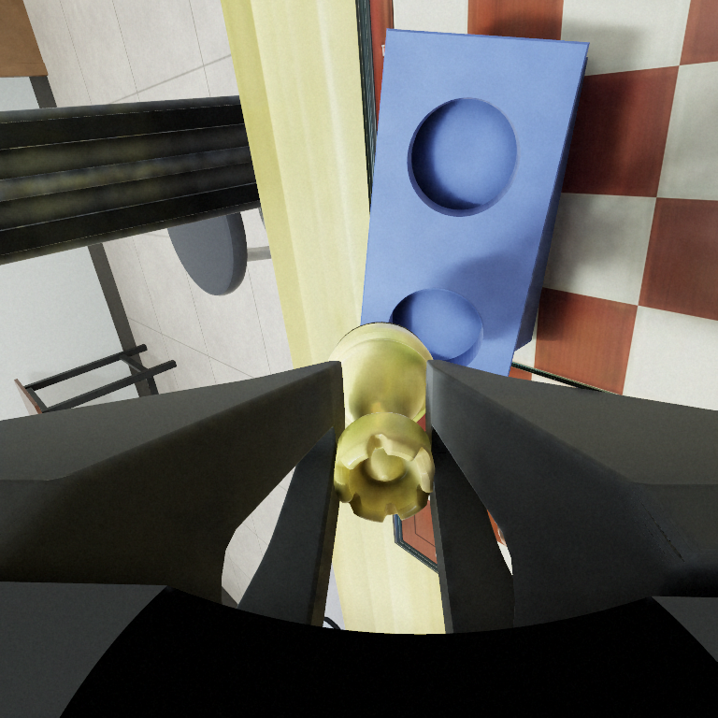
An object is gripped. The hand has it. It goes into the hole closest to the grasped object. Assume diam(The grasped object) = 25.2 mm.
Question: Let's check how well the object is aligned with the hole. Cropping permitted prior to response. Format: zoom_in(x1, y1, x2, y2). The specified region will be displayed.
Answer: zoom_in(230, 140, 560, 470)
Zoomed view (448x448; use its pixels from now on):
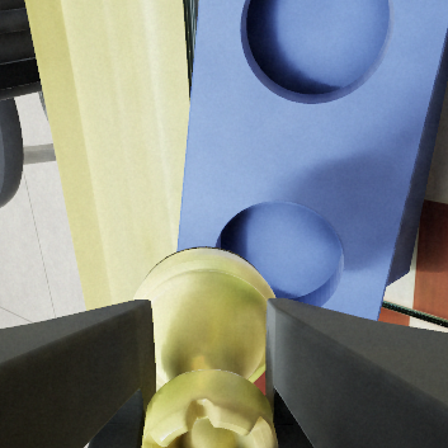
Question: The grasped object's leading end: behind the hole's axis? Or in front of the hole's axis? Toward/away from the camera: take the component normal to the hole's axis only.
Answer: In front
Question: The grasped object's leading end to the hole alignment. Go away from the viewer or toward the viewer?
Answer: Away
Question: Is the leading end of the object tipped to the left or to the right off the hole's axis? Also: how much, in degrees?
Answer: Left, 10 degrees
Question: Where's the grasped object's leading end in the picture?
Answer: (203, 308)
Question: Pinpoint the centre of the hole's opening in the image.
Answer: (277, 263)
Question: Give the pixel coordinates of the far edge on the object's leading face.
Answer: (190, 365)
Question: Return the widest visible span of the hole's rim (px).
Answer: 131 px
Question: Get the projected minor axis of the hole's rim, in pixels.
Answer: 119 px
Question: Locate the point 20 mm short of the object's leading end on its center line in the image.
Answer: (206, 369)
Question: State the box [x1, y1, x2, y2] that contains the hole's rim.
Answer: [213, 201, 343, 320]
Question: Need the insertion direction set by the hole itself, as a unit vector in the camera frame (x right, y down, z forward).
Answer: [0.19, -0.42, 0.88]
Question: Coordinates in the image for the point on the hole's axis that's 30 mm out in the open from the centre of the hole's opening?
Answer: (266, 325)
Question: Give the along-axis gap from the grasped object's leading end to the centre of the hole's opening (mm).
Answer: 35.9 mm
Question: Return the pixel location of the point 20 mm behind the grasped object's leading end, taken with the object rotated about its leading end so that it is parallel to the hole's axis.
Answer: (182, 368)
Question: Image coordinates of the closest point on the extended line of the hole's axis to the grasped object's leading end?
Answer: (264, 341)
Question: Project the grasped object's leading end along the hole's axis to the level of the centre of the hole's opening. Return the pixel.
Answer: (229, 237)
